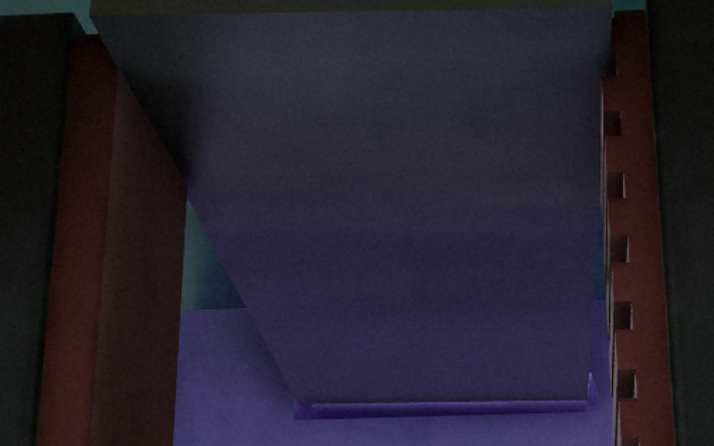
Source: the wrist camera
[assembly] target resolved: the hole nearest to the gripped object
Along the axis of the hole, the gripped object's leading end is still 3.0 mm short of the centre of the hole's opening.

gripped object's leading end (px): (443,388)
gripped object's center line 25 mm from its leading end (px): (427,321)
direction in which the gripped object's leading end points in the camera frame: [0.01, 0.42, 0.91]
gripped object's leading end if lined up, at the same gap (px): (445,386)
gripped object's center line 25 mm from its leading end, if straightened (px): (433,331)

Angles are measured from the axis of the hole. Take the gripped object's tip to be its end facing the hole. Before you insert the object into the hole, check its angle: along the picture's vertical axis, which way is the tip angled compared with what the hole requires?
Down

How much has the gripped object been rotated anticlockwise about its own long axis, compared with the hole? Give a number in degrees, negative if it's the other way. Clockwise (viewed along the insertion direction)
-1.0

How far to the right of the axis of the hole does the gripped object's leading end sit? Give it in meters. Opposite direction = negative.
-0.0002

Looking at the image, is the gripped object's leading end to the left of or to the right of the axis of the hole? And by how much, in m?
0.0002 m left

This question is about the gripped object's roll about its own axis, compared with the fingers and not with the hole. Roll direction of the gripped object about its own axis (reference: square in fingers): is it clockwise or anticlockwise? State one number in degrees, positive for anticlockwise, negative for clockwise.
-1.2

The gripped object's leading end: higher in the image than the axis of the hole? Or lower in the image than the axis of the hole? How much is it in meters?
0.0002 m lower

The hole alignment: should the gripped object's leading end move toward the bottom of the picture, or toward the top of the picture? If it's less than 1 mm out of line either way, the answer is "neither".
neither
